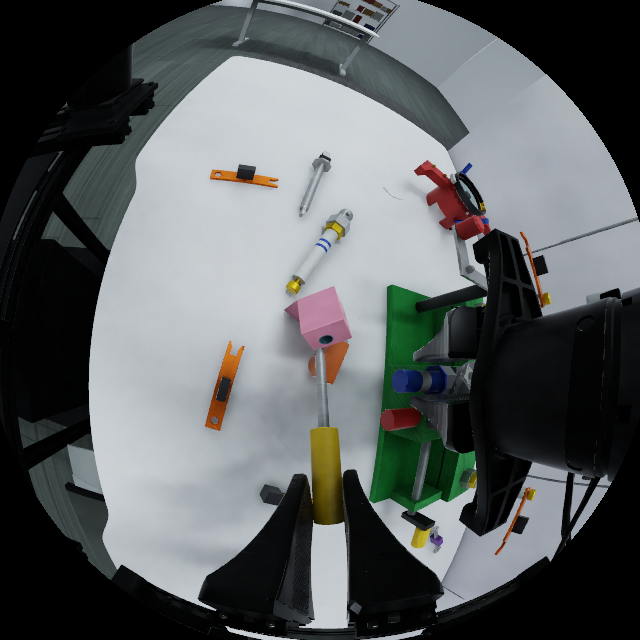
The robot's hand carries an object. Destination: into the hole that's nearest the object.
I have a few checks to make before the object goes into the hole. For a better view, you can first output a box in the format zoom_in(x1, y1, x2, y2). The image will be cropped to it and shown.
zoom_in(290, 310, 390, 410)
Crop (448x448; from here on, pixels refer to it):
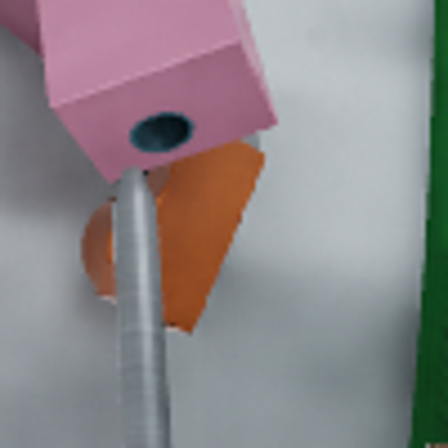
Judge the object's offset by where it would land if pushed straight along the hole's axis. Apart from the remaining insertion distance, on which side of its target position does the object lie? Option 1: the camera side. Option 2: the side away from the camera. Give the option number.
1
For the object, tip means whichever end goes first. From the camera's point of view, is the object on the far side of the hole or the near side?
The near side
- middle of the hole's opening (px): [162, 133]
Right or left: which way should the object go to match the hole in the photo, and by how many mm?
Right, 5.2 mm
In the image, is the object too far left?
Yes
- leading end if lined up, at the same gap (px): [172, 184]
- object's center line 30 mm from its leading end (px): [143, 373]
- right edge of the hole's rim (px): [190, 128]
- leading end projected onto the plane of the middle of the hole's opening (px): [123, 118]
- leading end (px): [132, 170]
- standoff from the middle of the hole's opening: 9.3 mm
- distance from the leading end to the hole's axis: 7.5 mm
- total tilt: 7°
